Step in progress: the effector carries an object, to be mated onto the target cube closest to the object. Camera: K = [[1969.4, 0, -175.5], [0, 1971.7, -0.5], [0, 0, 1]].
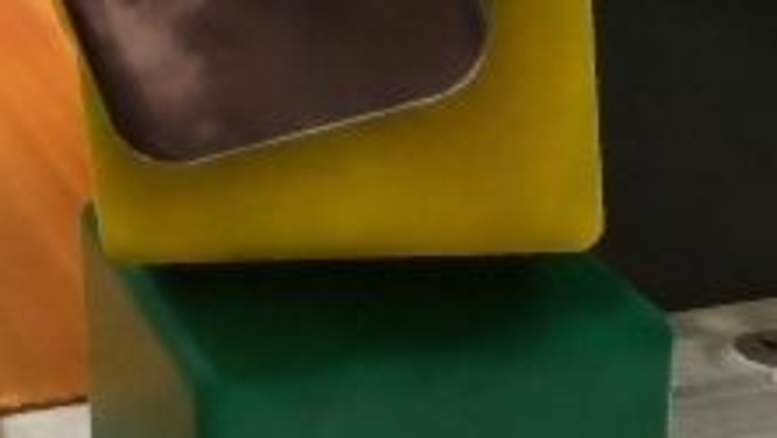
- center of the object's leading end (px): (352, 173)
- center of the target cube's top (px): (352, 244)
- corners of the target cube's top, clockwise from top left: (76, 183), (467, 140), (687, 317), (205, 376)
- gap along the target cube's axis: 2.9 mm
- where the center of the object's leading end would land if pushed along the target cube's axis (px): (351, 213)
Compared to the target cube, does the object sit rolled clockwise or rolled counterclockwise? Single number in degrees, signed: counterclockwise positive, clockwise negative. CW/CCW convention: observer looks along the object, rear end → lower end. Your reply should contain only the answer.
-24
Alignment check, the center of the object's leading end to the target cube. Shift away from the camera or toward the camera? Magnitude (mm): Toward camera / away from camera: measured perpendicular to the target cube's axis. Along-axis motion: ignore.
5.0 mm toward
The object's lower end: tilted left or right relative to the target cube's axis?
right
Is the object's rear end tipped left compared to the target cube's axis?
yes
